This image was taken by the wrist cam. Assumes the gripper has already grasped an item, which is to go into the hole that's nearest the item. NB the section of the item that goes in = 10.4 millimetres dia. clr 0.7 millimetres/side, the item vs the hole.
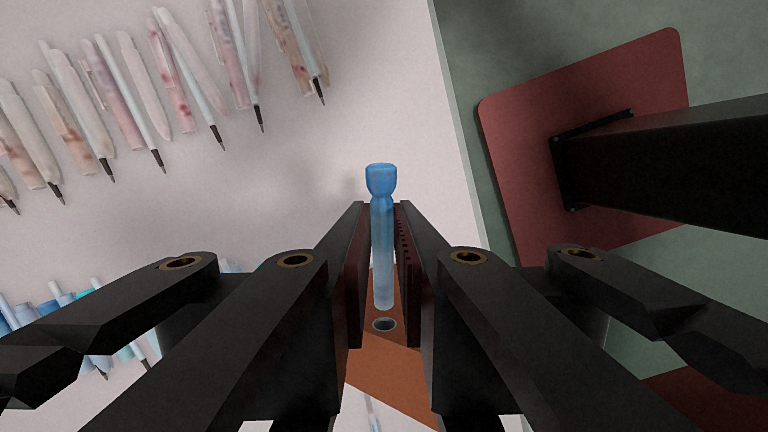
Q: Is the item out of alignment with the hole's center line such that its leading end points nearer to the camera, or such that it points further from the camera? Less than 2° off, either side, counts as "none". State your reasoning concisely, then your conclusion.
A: If it were straight, the item would be seen about 60° from end-on
It's seen about 48° from end-on
Its back end leans 60 - 48 = 12° nearer to the camera, so its leading end points further from the camera
Answer: further
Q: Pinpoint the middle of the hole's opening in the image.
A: [384, 323]
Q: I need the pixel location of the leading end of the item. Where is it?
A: [383, 303]
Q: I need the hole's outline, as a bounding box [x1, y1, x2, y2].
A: [374, 317, 395, 330]
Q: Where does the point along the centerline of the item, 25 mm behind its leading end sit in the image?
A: [383, 264]
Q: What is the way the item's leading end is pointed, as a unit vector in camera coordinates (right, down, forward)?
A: [0.02, 0.91, 0.40]
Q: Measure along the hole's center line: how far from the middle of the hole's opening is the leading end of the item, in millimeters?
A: 14.0 mm
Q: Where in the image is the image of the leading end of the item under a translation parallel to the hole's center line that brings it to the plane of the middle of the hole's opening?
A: [384, 326]
